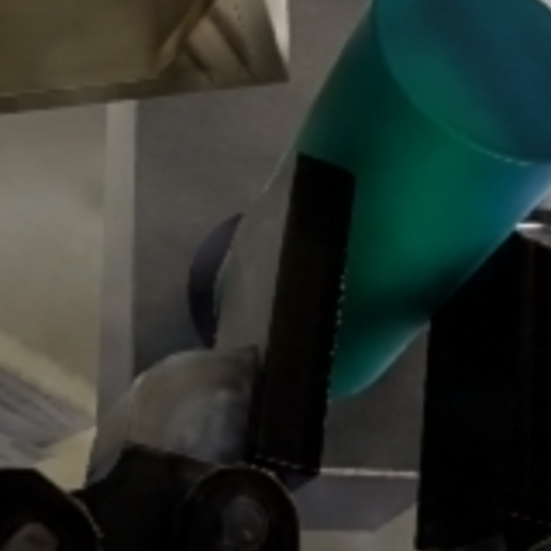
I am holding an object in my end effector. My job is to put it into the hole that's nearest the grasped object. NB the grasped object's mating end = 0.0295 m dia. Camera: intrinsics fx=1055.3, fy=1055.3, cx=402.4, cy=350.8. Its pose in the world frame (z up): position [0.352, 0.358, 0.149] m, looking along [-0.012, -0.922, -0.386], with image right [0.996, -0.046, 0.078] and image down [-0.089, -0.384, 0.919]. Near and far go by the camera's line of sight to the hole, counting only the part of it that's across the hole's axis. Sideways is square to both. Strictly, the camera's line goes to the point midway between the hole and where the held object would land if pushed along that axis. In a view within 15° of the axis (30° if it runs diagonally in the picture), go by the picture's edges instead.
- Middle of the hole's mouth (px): x=295, y=301
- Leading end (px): x=305, y=314
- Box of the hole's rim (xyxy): [187, 206, 395, 402]
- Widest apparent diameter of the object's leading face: 192 px
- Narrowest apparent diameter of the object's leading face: 152 px
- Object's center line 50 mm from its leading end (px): x=456, y=104
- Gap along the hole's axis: 7.6 mm
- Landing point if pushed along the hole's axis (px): x=291, y=334
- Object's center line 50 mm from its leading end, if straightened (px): x=441, y=132

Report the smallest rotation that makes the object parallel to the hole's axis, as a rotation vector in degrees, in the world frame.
[5, -2, 3]

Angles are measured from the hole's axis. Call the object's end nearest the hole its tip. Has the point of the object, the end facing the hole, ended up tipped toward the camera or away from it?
Toward the camera

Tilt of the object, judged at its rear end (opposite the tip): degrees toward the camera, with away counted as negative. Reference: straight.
-6°

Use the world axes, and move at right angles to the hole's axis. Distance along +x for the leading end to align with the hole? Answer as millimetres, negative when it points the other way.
0.9

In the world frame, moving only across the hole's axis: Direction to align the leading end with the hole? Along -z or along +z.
-z

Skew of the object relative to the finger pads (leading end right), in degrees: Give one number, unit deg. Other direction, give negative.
4

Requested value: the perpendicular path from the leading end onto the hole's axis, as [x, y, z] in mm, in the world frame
[0.9, -0.4, -5.9]

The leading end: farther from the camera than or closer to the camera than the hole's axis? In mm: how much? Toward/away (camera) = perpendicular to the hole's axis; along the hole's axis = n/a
Closer, 5.4 mm

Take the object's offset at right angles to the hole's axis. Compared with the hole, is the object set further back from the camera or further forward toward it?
Further forward

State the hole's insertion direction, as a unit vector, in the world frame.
[-0.43, -0.90, 0.00]
